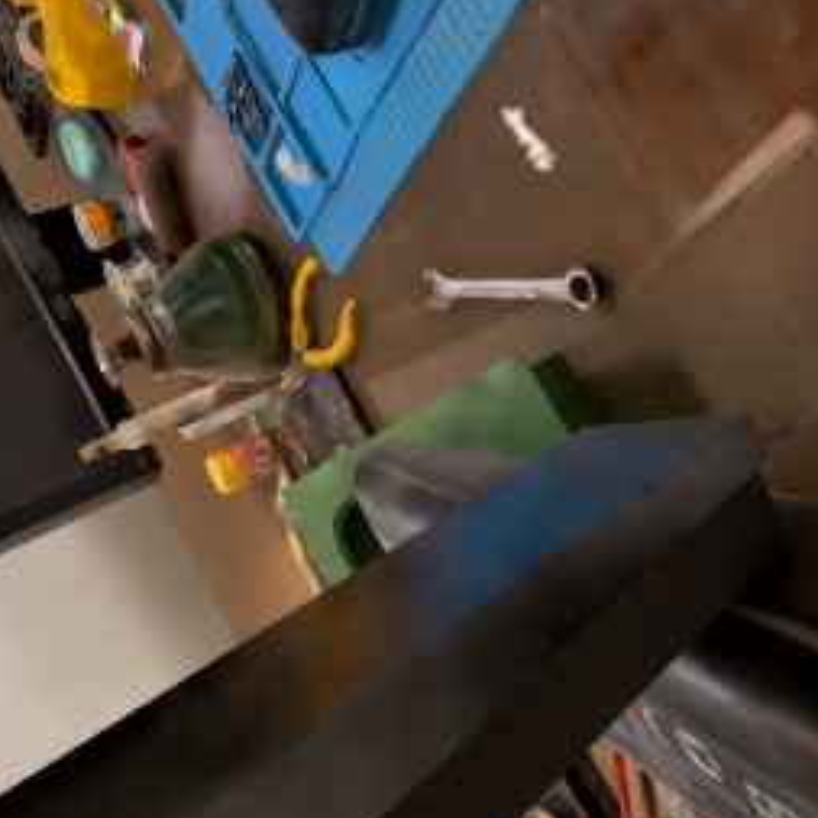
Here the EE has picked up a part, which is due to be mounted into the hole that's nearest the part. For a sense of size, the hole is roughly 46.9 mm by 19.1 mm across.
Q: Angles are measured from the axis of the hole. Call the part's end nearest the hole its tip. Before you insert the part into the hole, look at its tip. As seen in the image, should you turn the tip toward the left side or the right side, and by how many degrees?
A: The right side, 18 degrees
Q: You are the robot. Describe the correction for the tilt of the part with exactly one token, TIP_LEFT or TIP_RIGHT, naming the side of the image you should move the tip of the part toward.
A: TIP_RIGHT
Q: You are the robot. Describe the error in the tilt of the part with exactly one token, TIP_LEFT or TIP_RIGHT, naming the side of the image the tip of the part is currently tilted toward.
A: TIP_LEFT
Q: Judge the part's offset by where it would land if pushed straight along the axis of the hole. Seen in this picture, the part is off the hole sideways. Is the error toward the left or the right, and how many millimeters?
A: Toward the right, 4.8 mm
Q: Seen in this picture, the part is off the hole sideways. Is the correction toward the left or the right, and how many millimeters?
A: Toward the left, 4.8 mm
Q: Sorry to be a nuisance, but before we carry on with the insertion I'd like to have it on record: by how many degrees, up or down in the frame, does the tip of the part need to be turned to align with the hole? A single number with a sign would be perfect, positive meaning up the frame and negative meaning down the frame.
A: -9°
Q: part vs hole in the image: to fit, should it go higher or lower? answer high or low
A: low
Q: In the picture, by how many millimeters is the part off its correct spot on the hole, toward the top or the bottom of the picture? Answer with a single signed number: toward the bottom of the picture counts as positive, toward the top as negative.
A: -12.1 mm
